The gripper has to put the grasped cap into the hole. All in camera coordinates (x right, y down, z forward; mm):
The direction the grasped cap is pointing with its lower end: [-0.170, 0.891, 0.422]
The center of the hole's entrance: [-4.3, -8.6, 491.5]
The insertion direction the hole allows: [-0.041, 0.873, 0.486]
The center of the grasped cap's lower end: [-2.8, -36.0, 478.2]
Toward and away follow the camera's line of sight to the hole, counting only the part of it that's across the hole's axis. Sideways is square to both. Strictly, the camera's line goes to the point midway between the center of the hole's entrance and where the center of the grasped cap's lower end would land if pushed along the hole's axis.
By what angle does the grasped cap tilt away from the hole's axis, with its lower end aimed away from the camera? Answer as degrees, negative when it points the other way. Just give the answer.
-3.8

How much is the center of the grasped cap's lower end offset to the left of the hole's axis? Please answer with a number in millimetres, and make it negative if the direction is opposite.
0

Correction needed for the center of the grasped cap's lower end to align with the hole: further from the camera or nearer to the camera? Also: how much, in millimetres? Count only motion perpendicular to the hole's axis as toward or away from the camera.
Nearer, 2 mm

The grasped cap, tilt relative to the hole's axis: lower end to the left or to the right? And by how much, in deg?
Left, 7.4 degrees
